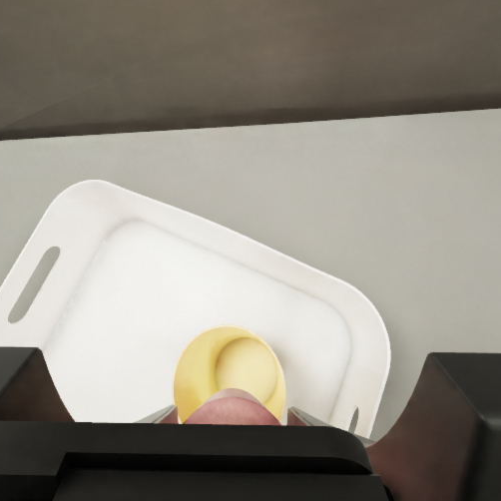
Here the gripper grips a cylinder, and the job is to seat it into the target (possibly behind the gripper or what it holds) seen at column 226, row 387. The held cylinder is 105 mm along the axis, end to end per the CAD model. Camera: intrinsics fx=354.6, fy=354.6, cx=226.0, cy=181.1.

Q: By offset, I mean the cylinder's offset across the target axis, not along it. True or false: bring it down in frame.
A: False

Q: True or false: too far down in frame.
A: True

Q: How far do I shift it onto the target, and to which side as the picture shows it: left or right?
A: 7.6 mm to the left

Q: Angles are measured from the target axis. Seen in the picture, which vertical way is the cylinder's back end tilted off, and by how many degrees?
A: Up, 8°

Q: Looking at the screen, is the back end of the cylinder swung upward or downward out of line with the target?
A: upward

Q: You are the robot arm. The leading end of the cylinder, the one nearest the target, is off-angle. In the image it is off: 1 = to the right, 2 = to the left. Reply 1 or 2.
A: 2

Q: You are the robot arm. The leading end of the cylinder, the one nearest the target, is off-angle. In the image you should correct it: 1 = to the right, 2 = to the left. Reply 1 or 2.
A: 1

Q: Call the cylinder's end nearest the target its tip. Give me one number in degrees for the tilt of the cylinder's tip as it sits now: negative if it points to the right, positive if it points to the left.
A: +11°
